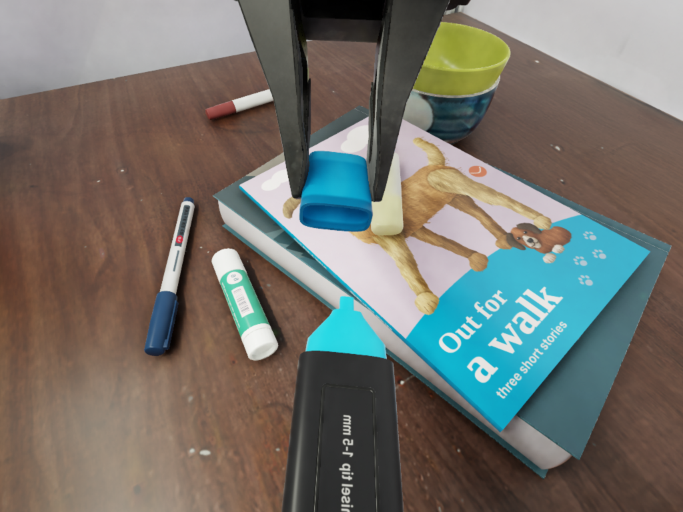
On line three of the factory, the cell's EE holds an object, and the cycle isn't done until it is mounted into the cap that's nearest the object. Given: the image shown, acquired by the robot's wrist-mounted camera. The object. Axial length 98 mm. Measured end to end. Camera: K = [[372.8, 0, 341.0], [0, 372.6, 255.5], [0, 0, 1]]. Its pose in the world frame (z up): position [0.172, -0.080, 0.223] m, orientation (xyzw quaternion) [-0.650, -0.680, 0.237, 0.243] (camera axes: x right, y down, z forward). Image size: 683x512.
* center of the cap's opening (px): [335, 217]
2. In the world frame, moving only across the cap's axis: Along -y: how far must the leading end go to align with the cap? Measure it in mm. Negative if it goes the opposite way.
4.3
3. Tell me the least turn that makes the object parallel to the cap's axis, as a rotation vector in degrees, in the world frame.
[0, 7, 1]
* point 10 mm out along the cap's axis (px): [335, 238]
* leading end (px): [346, 296]
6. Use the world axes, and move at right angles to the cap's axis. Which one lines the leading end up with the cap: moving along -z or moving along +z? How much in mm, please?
+z, 7.6 mm
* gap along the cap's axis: 29.4 mm
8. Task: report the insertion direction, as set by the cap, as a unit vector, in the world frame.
[-1.00, -0.03, 0.02]
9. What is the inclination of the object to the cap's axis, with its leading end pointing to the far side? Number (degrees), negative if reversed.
7
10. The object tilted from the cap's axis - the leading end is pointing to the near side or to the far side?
far side
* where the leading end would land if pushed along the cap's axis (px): [346, 232]
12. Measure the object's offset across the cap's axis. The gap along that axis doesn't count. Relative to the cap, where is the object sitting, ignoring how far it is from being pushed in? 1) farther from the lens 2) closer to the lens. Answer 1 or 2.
1
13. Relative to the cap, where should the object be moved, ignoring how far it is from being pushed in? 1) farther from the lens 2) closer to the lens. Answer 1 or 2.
2
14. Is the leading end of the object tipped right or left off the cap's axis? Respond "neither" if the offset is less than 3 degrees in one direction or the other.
neither
